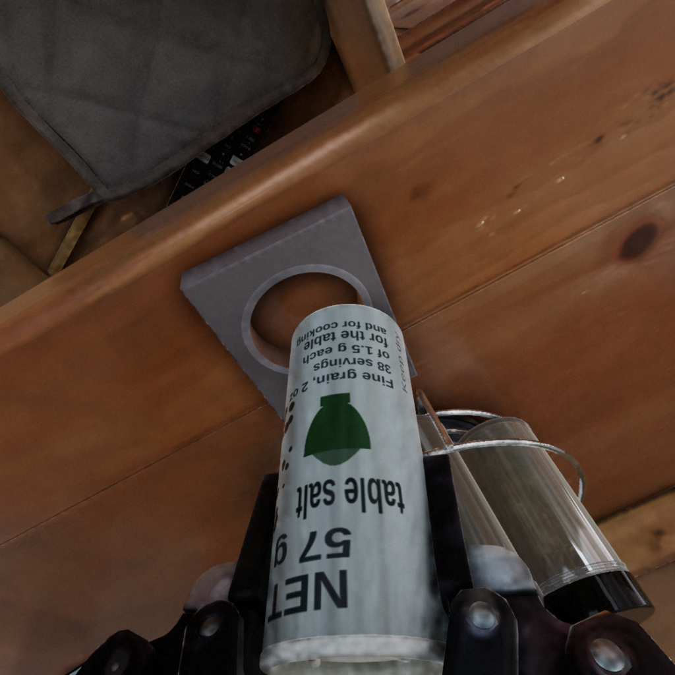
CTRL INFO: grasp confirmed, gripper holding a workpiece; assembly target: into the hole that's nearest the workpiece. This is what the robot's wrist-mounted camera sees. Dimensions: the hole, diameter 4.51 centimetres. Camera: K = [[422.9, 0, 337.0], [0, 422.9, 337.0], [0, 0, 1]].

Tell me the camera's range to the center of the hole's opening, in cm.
16.4 cm
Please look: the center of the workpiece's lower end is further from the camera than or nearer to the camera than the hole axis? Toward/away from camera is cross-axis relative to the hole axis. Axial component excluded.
further
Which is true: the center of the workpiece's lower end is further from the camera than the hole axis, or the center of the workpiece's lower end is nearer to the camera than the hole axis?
further
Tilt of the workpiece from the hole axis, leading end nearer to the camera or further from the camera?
nearer
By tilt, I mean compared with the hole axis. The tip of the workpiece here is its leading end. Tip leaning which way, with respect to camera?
Toward the camera.
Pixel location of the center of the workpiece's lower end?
(347, 344)
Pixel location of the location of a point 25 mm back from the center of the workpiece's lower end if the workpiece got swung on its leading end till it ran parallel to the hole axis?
(366, 389)
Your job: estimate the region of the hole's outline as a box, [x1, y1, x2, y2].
[250, 272, 365, 369]
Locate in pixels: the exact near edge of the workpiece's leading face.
(332, 303)
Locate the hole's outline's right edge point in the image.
(364, 304)
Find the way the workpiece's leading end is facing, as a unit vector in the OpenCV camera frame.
[0.00, -0.71, 0.70]
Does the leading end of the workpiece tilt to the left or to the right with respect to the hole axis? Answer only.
right
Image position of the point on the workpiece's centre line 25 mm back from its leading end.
(349, 399)
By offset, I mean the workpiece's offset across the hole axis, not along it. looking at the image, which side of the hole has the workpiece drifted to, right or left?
right
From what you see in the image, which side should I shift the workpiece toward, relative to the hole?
The left
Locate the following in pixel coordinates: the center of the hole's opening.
(309, 324)
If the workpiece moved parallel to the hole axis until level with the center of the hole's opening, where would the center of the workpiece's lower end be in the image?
(339, 324)
